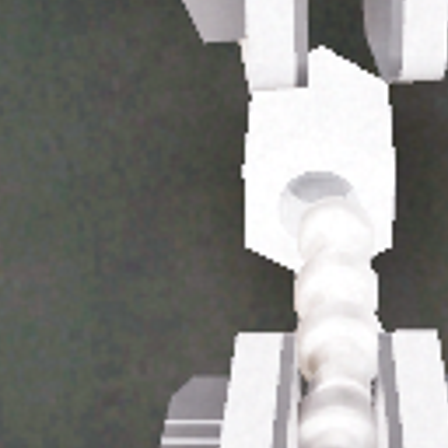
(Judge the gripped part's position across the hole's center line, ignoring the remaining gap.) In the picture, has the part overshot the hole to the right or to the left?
It has overshot to the right.
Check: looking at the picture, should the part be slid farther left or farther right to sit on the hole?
Farther left
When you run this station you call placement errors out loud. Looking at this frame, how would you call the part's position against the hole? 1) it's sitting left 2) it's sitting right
2
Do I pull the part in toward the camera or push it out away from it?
Pull it in toward the camera, 2.4 mm.
